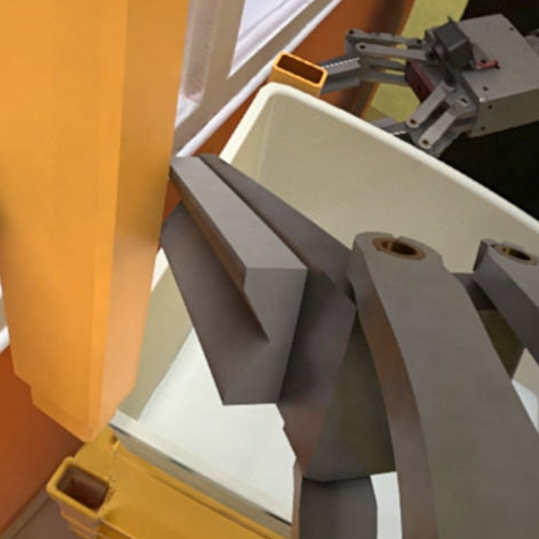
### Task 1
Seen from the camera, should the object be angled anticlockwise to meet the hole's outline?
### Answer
Yes
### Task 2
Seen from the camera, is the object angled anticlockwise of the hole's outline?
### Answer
No
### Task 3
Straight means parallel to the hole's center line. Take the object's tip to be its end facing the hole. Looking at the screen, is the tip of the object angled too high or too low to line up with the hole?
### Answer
Too low
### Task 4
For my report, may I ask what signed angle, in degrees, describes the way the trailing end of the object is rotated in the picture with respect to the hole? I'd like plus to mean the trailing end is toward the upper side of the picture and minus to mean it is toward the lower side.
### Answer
+12.1°
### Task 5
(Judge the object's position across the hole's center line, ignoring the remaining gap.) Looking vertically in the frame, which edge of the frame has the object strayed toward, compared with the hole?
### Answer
The top edge
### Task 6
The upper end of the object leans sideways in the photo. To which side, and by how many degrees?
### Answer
Right, 1.7°
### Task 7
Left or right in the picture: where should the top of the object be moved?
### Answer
Left
